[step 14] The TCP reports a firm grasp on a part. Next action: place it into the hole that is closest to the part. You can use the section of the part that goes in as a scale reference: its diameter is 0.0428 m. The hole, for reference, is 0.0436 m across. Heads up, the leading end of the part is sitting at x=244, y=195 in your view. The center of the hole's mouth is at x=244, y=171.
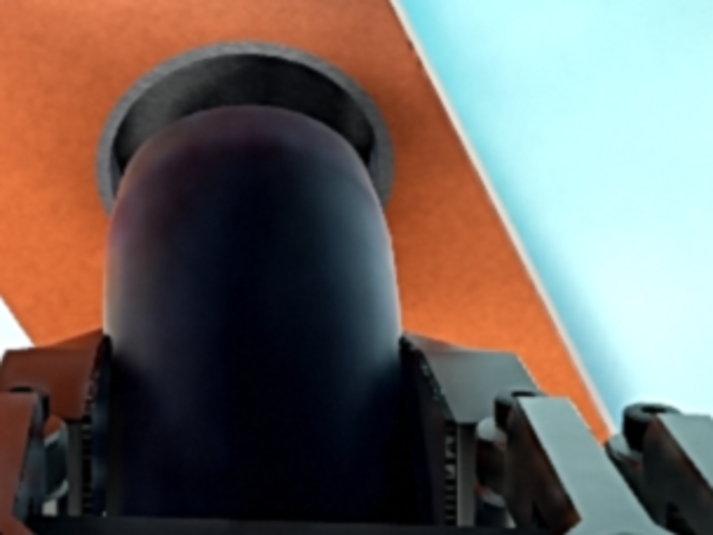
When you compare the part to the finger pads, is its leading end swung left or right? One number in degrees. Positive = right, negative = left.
0
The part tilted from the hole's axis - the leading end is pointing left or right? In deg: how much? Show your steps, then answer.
Leading end at x=244, y=195
50 mm back along its center line: x=257, y=454
If it were straight, that would be at x=255, y=414
The difference has a component of 0.3 px right
At about 7.55 px/mm, that's 0.3 / 7.55 = 0.0 mm
Its rear end leans asin(0.0 / 50) = 0° that way
Answer: 0 degrees
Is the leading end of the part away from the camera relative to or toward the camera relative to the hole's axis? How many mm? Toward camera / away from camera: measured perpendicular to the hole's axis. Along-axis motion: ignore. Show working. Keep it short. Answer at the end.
Leading end at x=244, y=195, hole at x=244, y=171
Gap along the axis ≈ 2.6 mm
Pushed straight in, it lands at x=244, y=186
Its miss has a component of 14.9 px away from the camera
Scale that way ≈ 5.17 px/mm
Offset = 14.9 / 5.17 = 2.9 mm
Answer: away, 2.9 mm
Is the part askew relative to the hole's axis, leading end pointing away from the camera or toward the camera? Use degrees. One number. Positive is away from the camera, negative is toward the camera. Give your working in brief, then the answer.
If it were straight, the part would be seen about 35° from end-on
It's seen about 43° from end-on
Its rear end leans 43 - 35 = 8° away from the camera, so its leading end points toward the camera
Answer: -8
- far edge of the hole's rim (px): x=249, y=281
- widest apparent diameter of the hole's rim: 271 px
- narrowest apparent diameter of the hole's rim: 226 px
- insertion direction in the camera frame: [0.04, -0.44, 0.90]
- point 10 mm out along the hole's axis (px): x=246, y=207
